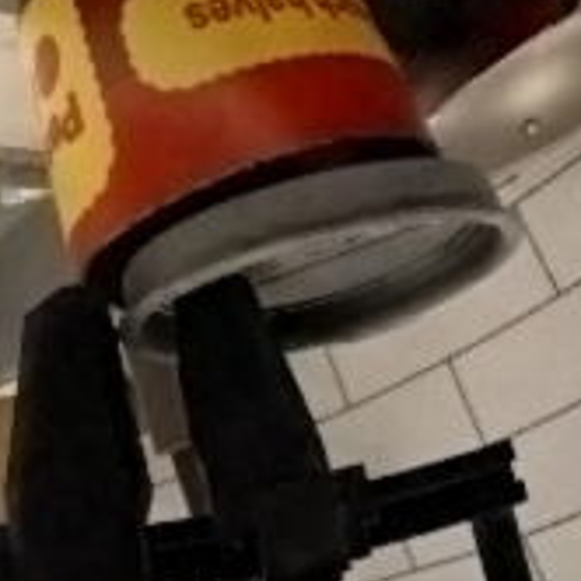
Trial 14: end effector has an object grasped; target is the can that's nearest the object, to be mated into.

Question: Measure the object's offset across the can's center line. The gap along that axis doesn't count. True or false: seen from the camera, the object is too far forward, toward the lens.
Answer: True

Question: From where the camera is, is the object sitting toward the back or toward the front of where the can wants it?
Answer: front

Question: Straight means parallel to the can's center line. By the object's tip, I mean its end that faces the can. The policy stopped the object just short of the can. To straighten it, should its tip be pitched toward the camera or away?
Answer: Its tip should be pitched toward the camera.

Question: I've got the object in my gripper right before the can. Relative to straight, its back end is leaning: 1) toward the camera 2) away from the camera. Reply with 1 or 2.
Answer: 1

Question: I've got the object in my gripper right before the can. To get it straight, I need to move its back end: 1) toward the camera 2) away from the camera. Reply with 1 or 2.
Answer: 2

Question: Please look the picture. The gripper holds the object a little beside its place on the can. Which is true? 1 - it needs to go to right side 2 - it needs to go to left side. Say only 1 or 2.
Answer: 2

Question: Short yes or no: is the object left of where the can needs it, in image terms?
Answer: No

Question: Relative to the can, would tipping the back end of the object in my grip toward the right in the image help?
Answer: Yes

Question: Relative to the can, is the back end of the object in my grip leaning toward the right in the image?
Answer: No
